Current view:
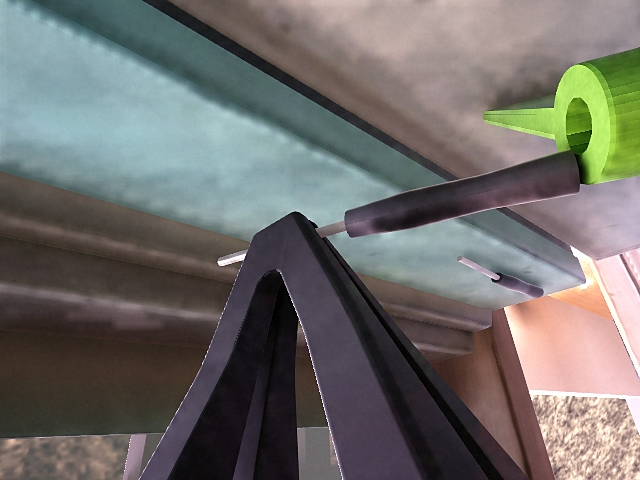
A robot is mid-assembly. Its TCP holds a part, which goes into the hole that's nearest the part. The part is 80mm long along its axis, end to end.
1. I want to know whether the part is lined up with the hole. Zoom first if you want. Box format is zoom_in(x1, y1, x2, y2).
zoom_in(350, 0, 640, 290)
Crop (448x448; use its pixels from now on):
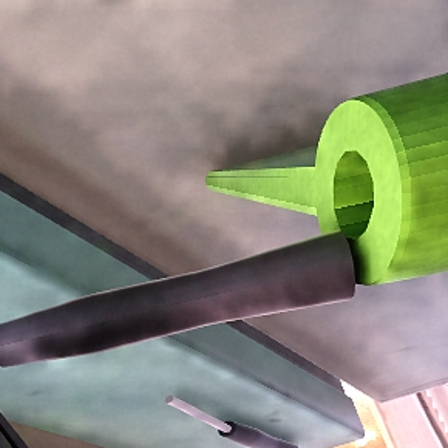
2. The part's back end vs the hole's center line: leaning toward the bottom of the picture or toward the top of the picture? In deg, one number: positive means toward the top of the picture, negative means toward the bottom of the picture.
-1
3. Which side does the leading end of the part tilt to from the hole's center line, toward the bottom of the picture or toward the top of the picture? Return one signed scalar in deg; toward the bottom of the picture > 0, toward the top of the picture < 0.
-1
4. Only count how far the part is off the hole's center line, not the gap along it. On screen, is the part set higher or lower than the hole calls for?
lower
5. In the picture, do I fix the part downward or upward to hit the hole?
Fix it upward in the picture.
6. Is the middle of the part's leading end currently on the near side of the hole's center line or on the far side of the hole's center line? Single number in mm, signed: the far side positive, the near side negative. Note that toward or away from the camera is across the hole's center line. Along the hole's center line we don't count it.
1.7
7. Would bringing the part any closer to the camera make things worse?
No
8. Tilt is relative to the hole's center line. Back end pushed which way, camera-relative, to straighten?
Toward the camera.
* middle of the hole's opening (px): (351, 196)
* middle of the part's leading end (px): (344, 264)
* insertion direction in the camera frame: [0.95, -0.17, -0.26]
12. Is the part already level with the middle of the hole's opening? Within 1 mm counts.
yes
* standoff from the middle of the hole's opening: 0.7 mm
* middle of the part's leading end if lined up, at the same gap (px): (343, 198)
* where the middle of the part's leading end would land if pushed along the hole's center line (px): (352, 263)
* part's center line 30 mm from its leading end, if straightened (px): (57, 320)
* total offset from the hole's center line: 6.9 mm
